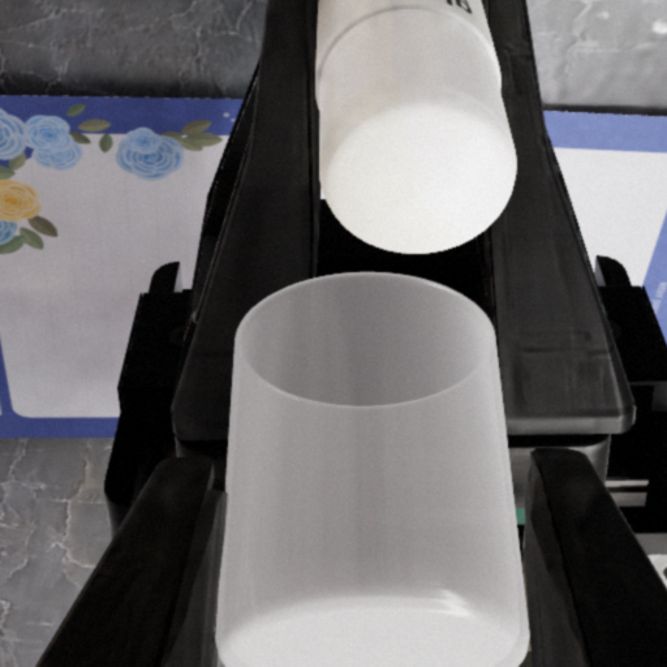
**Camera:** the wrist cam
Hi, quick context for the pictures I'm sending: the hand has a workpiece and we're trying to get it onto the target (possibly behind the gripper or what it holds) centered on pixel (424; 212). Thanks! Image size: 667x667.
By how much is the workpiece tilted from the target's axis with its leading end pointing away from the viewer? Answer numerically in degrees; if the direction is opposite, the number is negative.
-7
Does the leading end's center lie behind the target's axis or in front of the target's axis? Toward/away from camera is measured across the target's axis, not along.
in front
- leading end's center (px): (364, 345)
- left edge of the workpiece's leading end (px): (236, 350)
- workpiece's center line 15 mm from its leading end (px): (368, 498)
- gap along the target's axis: 21 mm
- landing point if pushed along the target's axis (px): (359, 190)
